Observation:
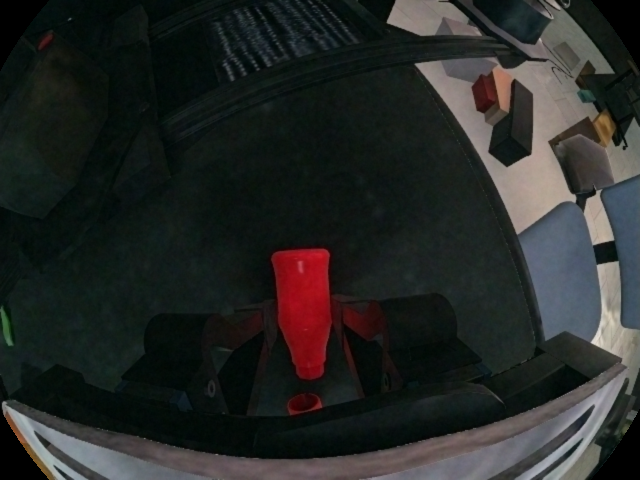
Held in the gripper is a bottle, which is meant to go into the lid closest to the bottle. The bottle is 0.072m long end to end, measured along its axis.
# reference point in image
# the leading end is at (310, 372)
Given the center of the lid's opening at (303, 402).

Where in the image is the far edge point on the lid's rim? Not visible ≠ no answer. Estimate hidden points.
(301, 395)

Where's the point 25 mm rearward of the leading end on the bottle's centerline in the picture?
(306, 334)

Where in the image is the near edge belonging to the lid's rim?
(305, 410)

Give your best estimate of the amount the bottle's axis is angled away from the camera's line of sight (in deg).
59°

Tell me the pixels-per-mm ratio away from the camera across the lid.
0.9

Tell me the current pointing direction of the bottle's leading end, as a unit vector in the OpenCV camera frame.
[0.07, 1.00, 0.01]

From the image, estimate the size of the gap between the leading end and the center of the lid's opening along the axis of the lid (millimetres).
20.6 mm

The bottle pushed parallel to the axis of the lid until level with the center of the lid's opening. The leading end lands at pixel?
(317, 399)
